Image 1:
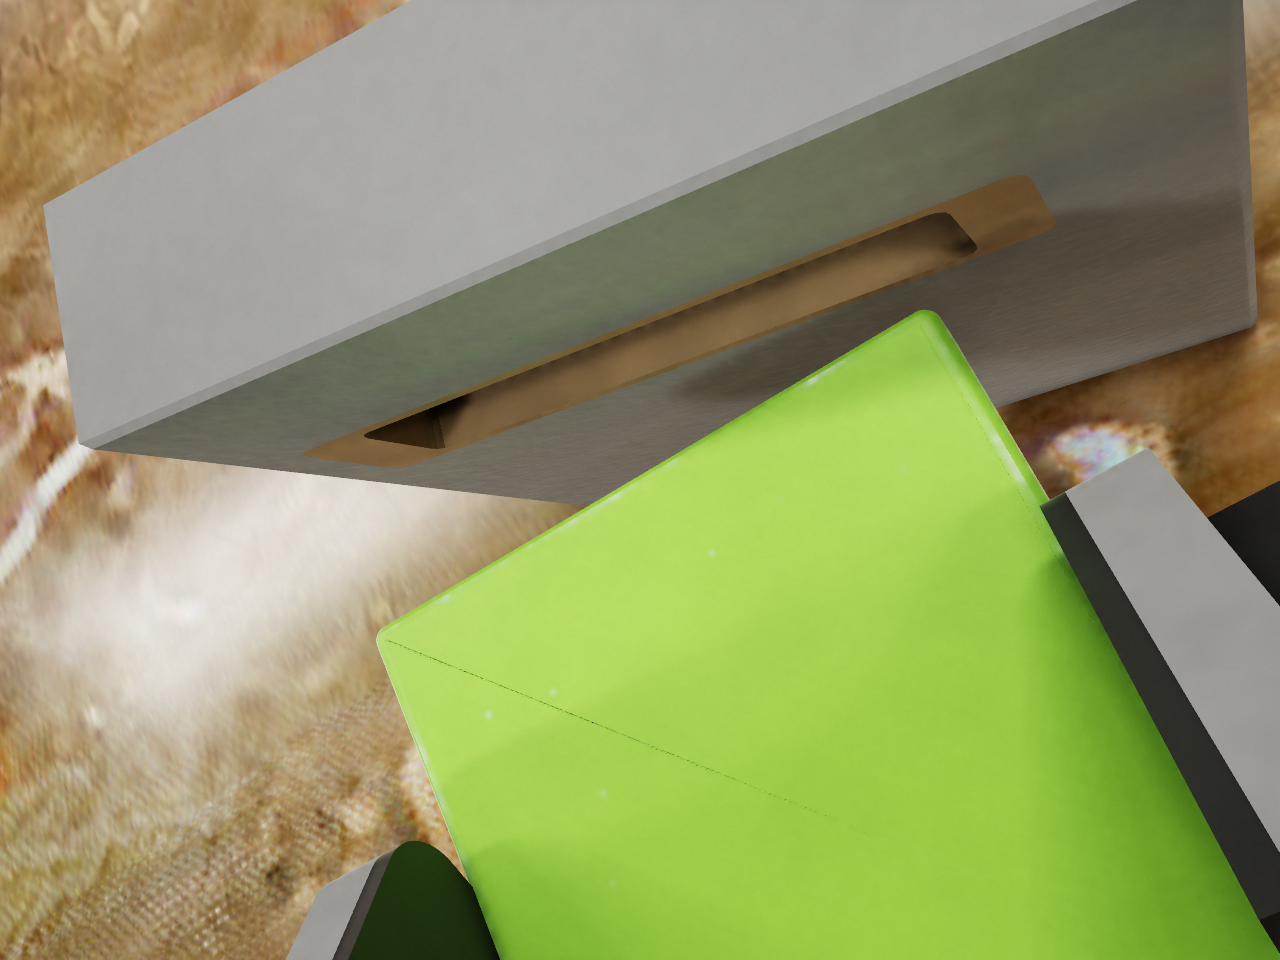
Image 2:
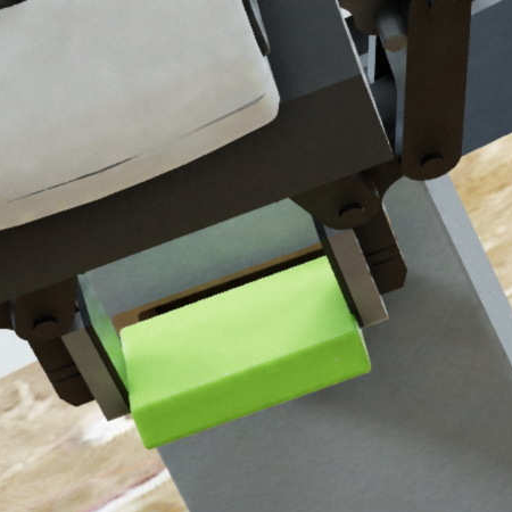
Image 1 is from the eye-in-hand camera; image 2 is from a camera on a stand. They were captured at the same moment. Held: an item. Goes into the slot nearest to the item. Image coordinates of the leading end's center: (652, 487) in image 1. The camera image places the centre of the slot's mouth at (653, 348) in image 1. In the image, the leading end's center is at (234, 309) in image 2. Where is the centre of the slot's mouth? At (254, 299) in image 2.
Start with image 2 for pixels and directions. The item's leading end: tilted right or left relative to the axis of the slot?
Left
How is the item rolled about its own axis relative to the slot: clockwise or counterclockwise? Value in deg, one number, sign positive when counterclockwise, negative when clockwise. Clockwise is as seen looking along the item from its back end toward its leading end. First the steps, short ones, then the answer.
Across its leading end, its midline runs from (126, 348) to (344, 270)
Matched to the slot, that would run from (129, 357) to (340, 262)
So it's rolled about 5° clockwise
Final answer: -5
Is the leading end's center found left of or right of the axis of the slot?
Left
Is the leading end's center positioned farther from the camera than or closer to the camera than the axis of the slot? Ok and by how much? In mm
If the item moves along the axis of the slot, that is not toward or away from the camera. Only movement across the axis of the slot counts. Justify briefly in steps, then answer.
Image 2: leading end at (234, 309), slot at (254, 299)
Image 1: leading end at (652, 487), slot at (653, 348)
Let g be the gap along the axis, d the offset away from image 2's camera, and s the offset to the right in image 2
s ≈ -3.4 mm
In image 2 it looks 3.2 mm out along the axis: 0.48 g + 0.88 d = 3.2
In image 1 it looks 10.1 mm out along the axis: 0.96 g + 0.27 d + 0.08 s = 10.1
Solving: g = 11.6 mm, d = -2.7 mm
Final answer: 2.7 mm closer
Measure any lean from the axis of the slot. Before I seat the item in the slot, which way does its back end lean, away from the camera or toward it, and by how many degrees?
Toward the camera, by 11 degrees.
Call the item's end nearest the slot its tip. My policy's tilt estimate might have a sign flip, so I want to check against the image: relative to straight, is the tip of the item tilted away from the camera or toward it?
The tip is tilted away from the camera.
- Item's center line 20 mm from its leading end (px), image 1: (768, 734)
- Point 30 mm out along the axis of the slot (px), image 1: (745, 723)
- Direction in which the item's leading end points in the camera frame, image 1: [-0.40, -0.86, 0.32]
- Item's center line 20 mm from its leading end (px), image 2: (240, 342)
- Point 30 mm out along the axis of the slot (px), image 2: (235, 367)
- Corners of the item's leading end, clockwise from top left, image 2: (118, 328), (336, 250), (351, 291), (134, 369)
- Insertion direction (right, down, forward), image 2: [0.13, -0.49, 0.86]
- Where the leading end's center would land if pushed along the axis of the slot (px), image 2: (242, 284)
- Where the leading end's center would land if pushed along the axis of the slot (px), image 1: (618, 343)
